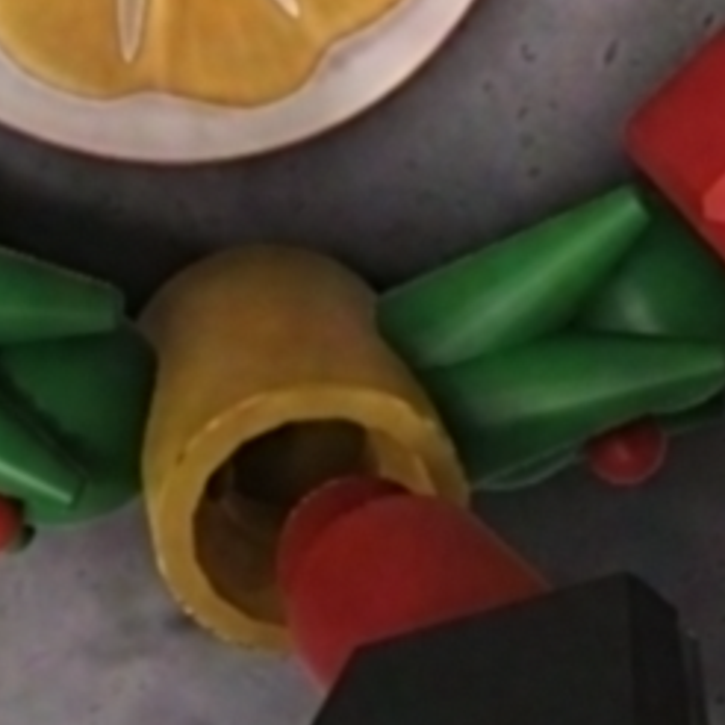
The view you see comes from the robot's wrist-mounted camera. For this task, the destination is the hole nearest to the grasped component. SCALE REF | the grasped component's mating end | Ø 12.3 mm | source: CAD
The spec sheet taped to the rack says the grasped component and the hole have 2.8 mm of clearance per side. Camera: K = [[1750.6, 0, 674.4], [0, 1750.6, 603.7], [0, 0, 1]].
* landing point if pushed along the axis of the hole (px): [341, 519]
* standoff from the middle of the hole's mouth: 3.9 mm
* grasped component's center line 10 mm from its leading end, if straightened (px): [376, 617]
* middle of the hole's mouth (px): [317, 527]
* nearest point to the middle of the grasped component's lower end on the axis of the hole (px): [326, 552]
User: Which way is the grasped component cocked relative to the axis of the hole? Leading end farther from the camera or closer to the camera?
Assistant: farther
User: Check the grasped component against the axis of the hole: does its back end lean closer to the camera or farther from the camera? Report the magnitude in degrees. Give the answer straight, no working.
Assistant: closer, 4.9°
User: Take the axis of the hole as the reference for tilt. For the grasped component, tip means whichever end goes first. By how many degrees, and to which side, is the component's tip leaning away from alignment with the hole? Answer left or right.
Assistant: 10.5 degrees, left
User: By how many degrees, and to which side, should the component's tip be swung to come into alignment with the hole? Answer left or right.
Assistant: 10.5 degrees, right
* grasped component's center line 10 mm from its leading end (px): [397, 598]
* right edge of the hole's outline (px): [434, 489]
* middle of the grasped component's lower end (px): [350, 545]
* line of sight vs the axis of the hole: 31.7°
